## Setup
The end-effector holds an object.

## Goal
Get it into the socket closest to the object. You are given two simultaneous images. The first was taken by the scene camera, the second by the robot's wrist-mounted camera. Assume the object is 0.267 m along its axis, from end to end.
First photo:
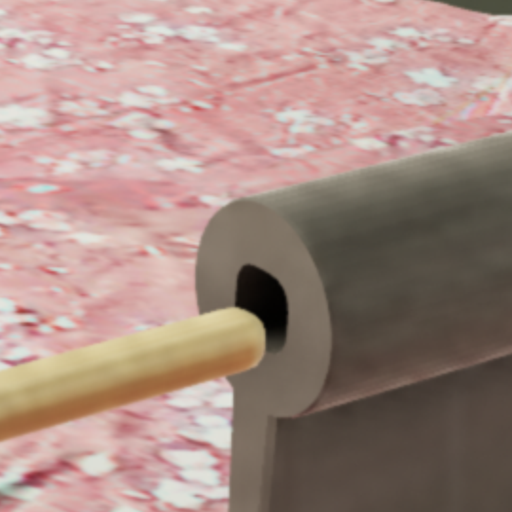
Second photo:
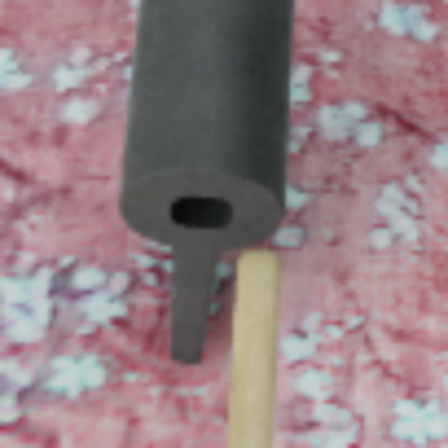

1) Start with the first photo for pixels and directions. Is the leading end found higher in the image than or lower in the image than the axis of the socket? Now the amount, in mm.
2.6 mm lower
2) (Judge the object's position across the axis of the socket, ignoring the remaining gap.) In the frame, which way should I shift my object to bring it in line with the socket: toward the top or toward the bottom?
top
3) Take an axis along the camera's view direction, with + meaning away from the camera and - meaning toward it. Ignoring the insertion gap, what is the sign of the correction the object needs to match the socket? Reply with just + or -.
+
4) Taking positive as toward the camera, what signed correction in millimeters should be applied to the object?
-9.6 mm
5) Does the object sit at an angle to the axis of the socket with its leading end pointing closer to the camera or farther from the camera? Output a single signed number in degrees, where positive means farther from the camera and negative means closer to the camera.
-0.3
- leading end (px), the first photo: [256, 333]
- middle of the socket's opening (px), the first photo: [261, 308]
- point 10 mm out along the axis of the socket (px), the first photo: [194, 327]
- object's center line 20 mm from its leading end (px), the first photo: [116, 373]
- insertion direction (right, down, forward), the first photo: [0.81, -0.16, 0.56]
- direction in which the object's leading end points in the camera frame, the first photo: [0.81, -0.17, 0.56]
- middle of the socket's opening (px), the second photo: [201, 212]
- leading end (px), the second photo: [259, 253]
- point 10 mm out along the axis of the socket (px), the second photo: [198, 266]
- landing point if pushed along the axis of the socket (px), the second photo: [261, 208]
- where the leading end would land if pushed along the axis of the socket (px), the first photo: [312, 317]
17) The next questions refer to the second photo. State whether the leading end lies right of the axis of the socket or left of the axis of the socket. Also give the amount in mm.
9.6 mm right
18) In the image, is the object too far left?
No
